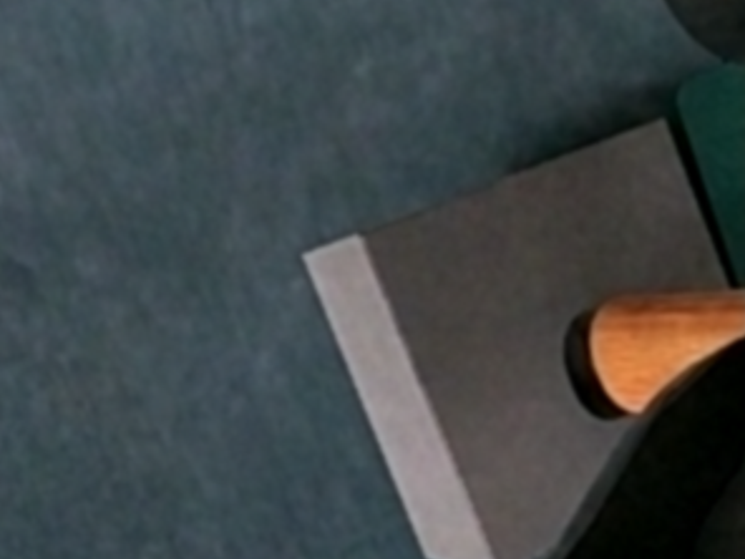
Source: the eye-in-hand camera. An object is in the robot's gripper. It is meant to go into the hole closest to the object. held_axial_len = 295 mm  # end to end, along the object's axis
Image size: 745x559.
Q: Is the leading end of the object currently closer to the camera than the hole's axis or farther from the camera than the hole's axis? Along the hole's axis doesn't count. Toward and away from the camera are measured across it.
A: closer
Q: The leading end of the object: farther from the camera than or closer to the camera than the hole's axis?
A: closer
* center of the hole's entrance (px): (603, 363)
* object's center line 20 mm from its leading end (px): (673, 351)
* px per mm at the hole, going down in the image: 4.0
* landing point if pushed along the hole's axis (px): (595, 355)
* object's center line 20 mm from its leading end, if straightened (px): (671, 350)
